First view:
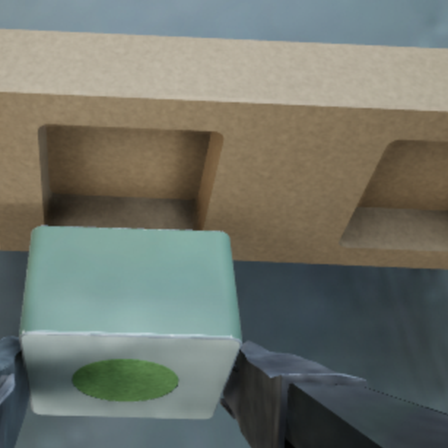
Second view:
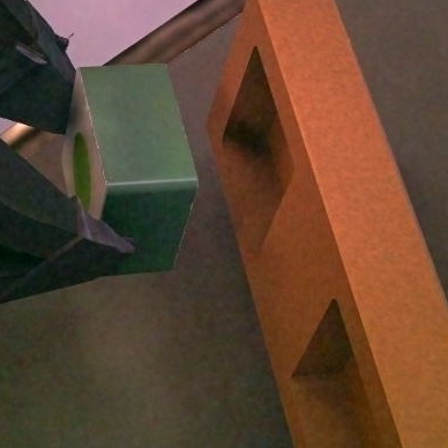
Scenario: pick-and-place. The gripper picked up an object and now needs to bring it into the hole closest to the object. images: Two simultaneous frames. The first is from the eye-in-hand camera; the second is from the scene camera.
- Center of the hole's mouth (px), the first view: [126, 188]
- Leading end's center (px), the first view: [126, 279]
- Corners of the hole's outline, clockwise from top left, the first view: [37, 123], [225, 131], [200, 241], [44, 234]
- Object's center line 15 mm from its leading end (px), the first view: [126, 348]
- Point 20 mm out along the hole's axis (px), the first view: [125, 264]
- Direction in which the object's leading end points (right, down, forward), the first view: [0.02, -0.74, 0.67]
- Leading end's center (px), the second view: [169, 168]
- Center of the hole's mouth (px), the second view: [255, 153]
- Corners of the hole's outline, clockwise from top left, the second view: [255, 41], [295, 168], [255, 262], [220, 140]
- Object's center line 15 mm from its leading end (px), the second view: [108, 172]
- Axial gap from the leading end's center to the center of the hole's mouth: 21 mm
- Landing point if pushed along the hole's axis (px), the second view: [252, 164]
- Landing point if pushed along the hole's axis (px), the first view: [128, 198]
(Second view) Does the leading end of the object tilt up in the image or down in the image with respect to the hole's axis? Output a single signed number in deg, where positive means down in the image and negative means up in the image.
-1
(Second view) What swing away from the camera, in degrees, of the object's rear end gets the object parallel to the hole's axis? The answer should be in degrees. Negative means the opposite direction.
-1
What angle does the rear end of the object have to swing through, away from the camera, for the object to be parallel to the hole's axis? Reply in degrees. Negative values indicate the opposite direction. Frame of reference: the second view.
-1
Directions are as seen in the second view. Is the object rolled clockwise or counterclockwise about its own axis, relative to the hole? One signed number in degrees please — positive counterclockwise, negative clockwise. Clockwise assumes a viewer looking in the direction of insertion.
0
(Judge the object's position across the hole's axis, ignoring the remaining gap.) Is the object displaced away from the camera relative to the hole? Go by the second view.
Yes
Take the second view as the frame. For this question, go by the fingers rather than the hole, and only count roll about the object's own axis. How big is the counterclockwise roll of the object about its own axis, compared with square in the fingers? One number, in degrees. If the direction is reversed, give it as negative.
-1
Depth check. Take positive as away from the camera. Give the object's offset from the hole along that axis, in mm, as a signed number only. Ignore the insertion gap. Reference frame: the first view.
+4
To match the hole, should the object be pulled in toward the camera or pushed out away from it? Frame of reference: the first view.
Pulled in
